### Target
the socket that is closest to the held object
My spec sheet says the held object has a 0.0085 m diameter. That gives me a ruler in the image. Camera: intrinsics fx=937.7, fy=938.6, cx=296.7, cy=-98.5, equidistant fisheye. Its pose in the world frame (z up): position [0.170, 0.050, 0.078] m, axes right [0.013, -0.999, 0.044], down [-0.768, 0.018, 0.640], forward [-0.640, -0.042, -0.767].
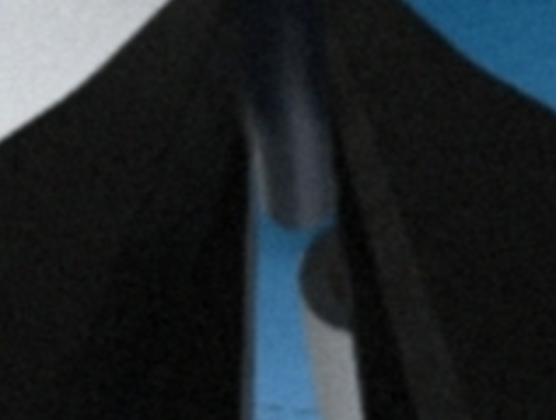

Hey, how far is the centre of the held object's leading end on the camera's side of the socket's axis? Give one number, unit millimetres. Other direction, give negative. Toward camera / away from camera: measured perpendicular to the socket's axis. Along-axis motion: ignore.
-3.9

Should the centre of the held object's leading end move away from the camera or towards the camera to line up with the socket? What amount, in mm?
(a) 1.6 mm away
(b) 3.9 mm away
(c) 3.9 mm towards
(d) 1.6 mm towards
c

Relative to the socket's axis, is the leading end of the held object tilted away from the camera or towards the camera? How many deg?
Towards, 1°

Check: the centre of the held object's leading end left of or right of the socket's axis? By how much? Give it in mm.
Left, 7.2 mm

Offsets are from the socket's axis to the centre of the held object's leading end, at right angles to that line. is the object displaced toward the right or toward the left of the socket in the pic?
toward the left

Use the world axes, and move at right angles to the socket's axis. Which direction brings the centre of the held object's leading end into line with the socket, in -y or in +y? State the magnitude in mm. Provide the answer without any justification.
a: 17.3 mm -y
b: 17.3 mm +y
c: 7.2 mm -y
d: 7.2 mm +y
c

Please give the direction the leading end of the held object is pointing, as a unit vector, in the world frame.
[-1.00, -0.06, 0.02]

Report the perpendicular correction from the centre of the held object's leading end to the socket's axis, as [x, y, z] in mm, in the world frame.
[0.6, -7.2, 3.9]

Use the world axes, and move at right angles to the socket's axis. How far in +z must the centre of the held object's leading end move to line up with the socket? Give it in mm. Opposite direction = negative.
3.9

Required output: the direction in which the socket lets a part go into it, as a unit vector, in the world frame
[-1.00, -0.08, 0.00]
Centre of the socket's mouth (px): (367, 273)
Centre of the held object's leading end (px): (300, 205)
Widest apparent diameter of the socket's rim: 81 px
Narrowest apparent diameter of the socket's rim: 70 px
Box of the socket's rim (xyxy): [326, 239, 407, 309]
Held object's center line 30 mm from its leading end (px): (285, 25)
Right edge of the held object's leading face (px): (337, 203)
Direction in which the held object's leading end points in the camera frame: [0.05, 0.78, 0.62]
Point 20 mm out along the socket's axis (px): (365, 186)
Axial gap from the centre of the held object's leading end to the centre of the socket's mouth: 11.0 mm
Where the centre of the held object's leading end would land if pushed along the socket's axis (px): (305, 251)
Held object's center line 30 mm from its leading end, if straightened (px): (278, 31)
